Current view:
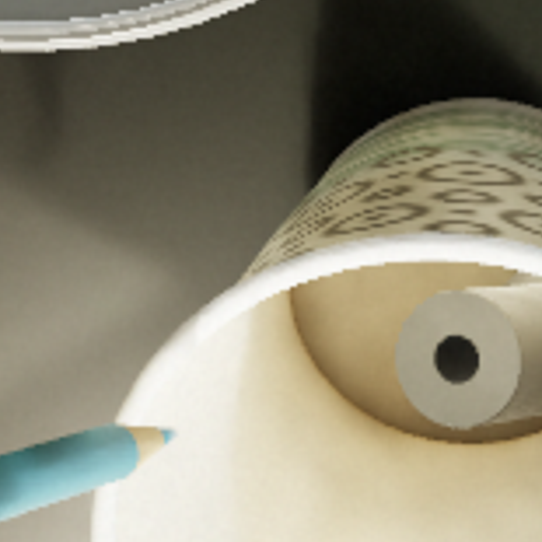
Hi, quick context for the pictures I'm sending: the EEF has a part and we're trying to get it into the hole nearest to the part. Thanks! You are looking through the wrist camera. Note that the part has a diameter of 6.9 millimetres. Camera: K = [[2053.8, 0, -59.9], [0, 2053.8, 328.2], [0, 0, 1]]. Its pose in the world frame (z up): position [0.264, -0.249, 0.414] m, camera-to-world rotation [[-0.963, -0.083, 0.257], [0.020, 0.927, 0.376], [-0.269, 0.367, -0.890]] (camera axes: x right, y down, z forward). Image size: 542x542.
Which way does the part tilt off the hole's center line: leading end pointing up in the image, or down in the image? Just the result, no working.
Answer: Up

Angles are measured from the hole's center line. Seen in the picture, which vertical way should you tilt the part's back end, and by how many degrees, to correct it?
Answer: Up, 5°

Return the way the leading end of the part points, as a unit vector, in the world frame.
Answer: [-0.36, 0.20, -0.91]

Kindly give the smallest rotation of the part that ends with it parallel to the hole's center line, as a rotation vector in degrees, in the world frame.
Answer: [3, 5, 0]

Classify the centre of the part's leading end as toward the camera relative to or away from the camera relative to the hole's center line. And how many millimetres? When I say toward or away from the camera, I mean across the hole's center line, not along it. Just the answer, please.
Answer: Toward, 0.7 mm

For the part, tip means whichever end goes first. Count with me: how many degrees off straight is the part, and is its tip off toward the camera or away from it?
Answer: 4 degrees, away from the camera.
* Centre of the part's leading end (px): (174, 432)
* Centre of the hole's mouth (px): (456, 359)
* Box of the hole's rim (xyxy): [434, 334, 479, 383]
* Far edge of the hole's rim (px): (434, 362)
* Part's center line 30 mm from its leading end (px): (41, 474)
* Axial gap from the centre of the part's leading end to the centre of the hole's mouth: 78.4 mm
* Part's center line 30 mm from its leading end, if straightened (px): (24, 454)
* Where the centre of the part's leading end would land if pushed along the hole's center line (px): (465, 390)
